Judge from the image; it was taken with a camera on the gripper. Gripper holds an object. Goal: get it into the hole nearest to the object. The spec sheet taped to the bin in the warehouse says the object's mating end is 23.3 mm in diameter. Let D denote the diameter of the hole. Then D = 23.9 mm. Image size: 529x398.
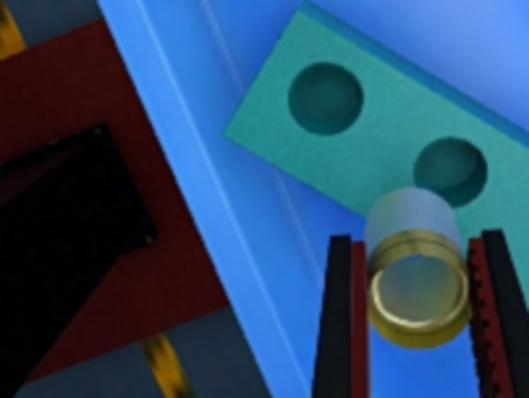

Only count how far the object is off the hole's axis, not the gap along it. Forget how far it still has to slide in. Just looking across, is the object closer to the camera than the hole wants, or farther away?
closer

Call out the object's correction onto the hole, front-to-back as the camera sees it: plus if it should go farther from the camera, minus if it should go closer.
+5 mm

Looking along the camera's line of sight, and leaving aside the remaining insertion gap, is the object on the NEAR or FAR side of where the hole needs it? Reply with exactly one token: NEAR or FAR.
NEAR

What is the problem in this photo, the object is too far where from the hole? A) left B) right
A

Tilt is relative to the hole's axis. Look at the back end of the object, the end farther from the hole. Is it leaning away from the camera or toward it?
Away
